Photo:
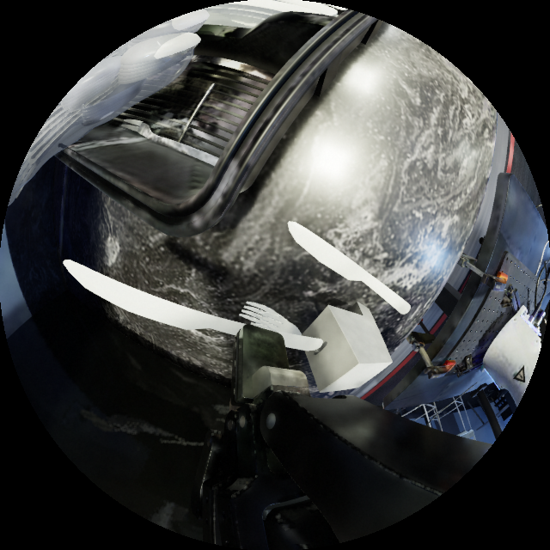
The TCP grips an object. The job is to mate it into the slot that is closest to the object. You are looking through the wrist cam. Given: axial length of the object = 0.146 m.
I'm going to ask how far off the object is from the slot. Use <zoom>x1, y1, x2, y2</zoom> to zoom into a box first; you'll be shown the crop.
<zoom>260, 270, 360, 370</zoom>
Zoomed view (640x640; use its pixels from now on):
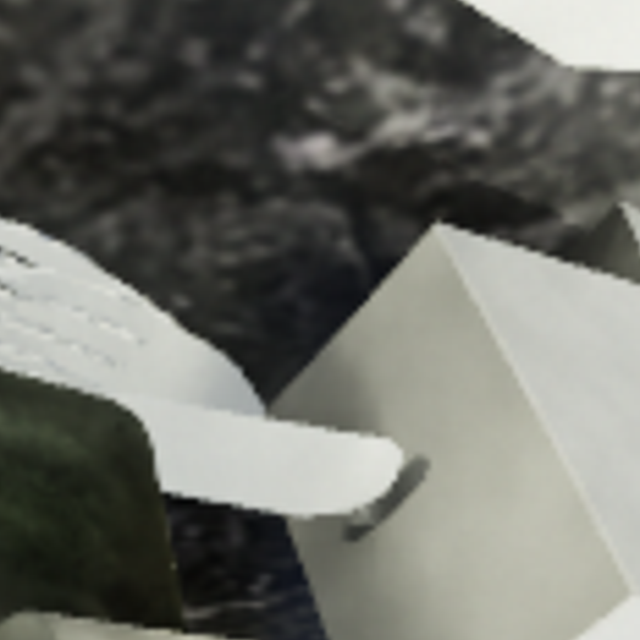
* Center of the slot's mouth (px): (385, 502)
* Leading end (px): (383, 484)
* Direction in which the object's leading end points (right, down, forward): [0.84, 0.32, 0.43]
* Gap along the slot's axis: 2.8 mm
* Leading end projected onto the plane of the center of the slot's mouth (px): (403, 487)
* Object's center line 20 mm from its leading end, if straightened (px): (221, 463)

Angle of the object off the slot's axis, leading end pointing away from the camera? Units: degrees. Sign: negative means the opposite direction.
+1

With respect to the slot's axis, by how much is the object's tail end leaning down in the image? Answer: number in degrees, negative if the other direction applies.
0

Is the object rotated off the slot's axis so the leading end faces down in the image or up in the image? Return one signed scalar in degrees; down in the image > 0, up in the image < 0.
0
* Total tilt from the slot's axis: 1°
